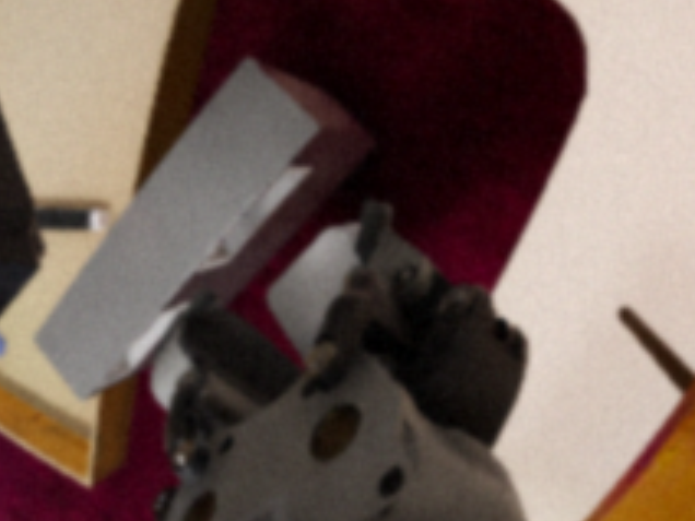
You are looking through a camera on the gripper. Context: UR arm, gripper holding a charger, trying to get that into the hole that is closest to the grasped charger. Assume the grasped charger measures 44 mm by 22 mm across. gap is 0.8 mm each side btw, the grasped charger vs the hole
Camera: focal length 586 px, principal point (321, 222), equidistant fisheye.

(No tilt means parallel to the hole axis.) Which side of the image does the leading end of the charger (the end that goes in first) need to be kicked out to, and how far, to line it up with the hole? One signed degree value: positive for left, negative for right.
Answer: 10°
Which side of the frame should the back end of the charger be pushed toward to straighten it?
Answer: Right
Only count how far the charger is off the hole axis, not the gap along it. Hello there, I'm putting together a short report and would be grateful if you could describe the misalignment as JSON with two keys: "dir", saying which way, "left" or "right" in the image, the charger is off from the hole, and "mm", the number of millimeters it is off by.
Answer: {"dir": "right", "mm": 6}
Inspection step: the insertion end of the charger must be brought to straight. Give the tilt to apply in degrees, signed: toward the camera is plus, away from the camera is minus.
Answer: 10°
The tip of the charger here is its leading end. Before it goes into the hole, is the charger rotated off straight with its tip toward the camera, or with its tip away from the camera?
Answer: It's rotated with its tip away from the camera.
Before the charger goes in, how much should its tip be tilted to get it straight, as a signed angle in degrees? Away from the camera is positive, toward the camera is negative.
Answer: -10°
